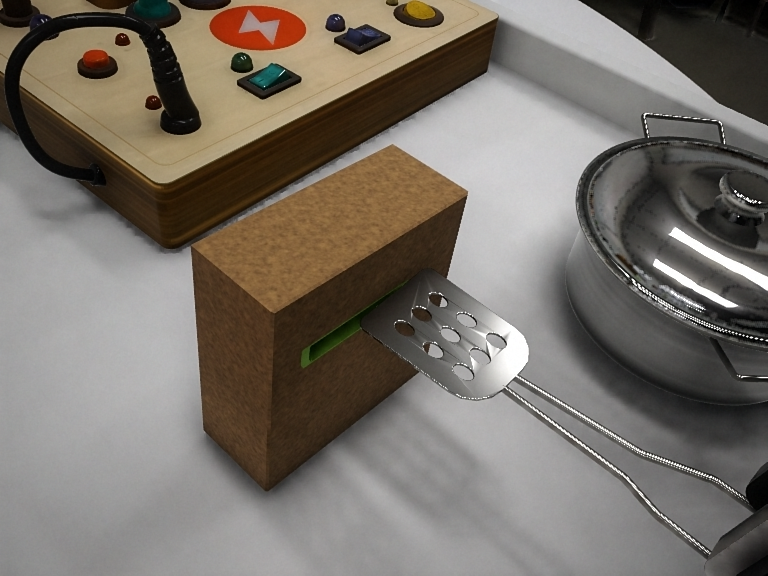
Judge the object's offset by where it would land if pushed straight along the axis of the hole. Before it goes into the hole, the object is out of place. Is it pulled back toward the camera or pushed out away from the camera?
Pushed out
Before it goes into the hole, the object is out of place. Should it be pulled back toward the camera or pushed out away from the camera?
Pulled back
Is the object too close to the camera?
No.
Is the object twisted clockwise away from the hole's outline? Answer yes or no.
No
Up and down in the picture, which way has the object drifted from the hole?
Up
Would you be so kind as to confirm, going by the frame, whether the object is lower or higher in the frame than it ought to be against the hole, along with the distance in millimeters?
Higher, 11 mm
